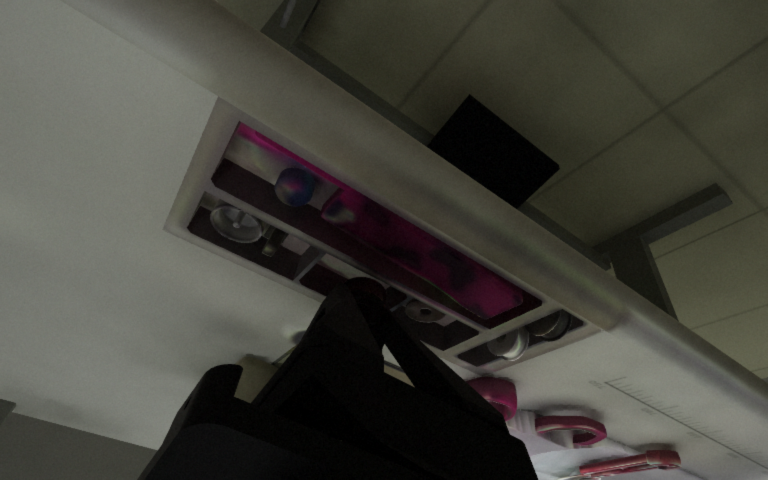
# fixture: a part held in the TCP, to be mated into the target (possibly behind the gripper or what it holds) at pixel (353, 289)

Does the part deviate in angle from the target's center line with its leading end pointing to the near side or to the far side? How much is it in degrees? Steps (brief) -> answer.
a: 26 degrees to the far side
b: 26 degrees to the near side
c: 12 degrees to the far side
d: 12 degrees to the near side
Leading end at (363, 294)
10 mm back along its center line: (360, 311)
If it were straight, that would be at (359, 313)
The difference has a component of 2.4 px to the near side
At about 1.22 px/mm, that's 2.4 / 1.22 = 2.0 mm
Its back end leans asin(2.0 / 10) = 12° that way, so its leading end points to the far side
Final answer: c

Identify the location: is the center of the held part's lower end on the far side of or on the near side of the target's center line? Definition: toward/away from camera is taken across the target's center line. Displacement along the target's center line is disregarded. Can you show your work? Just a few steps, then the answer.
Leading end at (363, 294), target at (353, 289)
Gap along the axis ≈ 5.3 mm
Pushed straight in, it lands at (365, 284)
Its miss has a component of 7.3 px to the near side
Scale that way ≈ 1.24 px/mm
Offset = 7.3 / 1.24 = 5.9 mm
Final answer: Near side

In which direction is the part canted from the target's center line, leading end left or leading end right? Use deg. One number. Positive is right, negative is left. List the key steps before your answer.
Leading end at (363, 294)
10 mm back along its center line: (360, 311)
If it were straight, that would be at (359, 313)
The difference has a component of 0.1 px right
At about 2.37 px/mm, that's 0.1 / 2.37 = 0.0 mm
Its back end leans asin(0.0 / 10) = 0° that way
Final answer: 0

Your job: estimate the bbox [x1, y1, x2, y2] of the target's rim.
[296, 253, 410, 319]

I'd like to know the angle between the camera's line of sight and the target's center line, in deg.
57 degrees

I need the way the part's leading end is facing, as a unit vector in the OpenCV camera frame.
[0.09, -0.61, 0.79]
